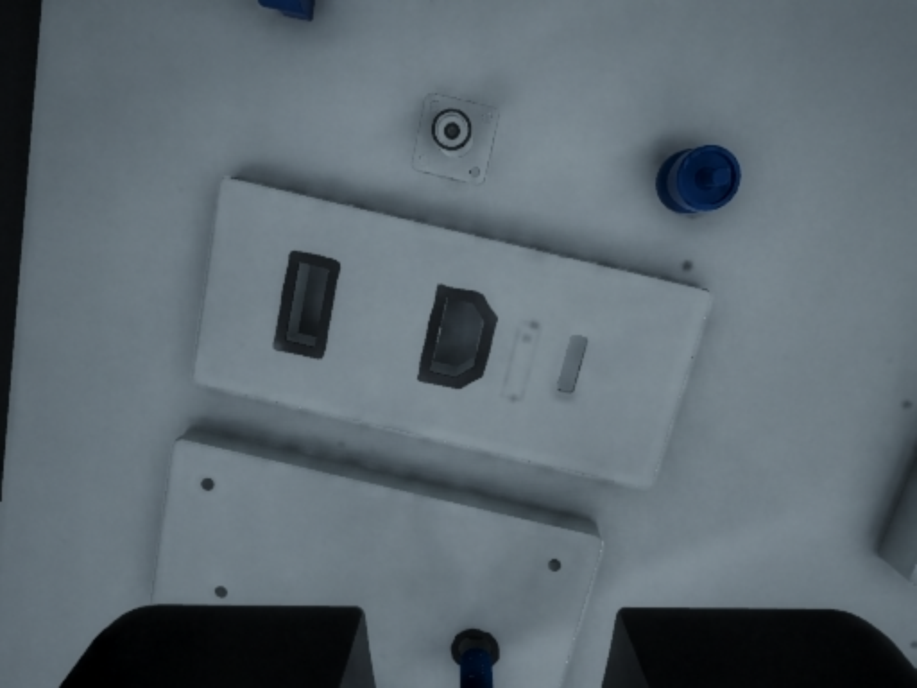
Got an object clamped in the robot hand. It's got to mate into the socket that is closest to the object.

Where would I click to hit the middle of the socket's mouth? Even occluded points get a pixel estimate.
[475, 650]
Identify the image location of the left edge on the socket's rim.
[458, 649]
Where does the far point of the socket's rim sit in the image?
[474, 665]
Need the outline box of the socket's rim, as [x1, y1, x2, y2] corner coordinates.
[458, 635, 491, 665]
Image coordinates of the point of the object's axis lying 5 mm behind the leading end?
[475, 673]
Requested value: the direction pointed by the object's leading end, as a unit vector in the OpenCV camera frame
[0.02, -0.18, 0.98]
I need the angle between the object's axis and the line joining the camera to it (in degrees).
37
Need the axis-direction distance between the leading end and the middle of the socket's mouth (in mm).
1.2
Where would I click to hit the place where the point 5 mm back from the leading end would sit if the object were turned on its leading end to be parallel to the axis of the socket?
[475, 673]
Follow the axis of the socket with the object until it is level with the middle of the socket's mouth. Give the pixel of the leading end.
[475, 657]
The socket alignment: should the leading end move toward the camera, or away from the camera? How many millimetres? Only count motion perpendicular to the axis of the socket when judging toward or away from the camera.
2.0 mm toward
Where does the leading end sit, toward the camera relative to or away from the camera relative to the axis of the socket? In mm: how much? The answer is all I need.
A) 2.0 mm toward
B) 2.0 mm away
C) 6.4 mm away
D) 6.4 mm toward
B
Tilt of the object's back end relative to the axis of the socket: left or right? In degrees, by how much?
1° right
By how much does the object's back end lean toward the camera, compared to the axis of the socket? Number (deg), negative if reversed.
1
